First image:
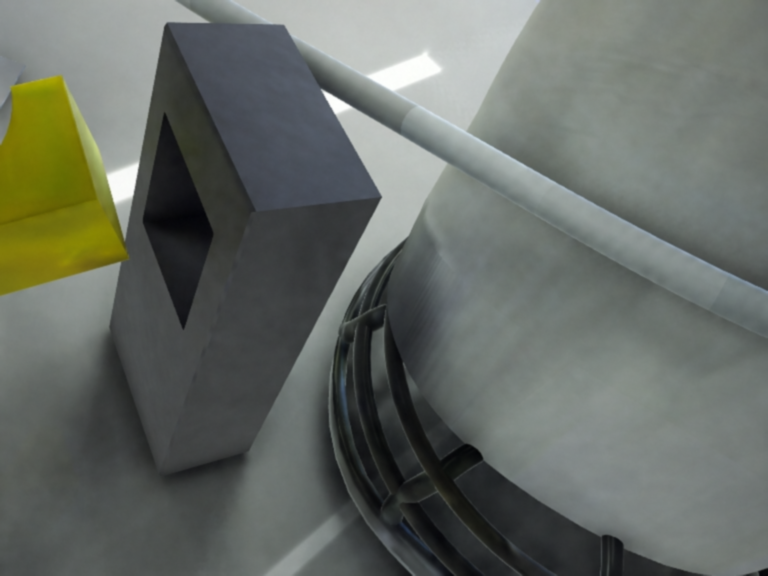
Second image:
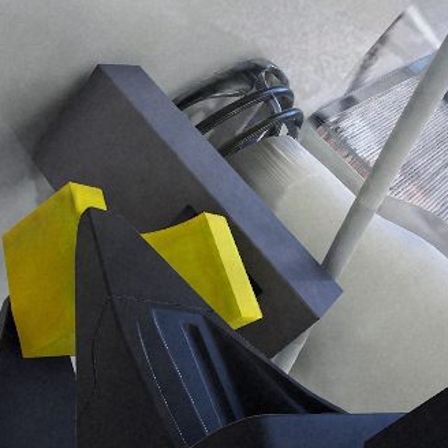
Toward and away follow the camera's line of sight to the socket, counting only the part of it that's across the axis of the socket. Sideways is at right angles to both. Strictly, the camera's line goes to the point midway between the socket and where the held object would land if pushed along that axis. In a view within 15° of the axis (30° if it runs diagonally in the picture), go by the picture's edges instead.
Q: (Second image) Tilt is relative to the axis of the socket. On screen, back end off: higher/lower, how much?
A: Higher, 21°
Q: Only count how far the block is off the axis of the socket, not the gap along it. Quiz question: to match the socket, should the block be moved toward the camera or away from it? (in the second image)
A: Away from it
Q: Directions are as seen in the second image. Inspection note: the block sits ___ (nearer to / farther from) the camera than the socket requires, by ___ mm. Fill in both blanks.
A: Nearer to, 12.3 mm
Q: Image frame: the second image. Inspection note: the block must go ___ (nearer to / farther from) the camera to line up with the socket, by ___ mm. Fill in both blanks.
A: Farther from, 12.3 mm
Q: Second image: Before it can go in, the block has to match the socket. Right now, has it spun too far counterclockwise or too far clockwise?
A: clockwise
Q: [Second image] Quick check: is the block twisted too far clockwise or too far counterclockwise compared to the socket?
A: clockwise
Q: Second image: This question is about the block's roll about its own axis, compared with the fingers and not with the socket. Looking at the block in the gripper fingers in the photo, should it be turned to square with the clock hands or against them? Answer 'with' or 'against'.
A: against
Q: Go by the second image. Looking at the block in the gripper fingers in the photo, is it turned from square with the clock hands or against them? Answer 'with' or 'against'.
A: with
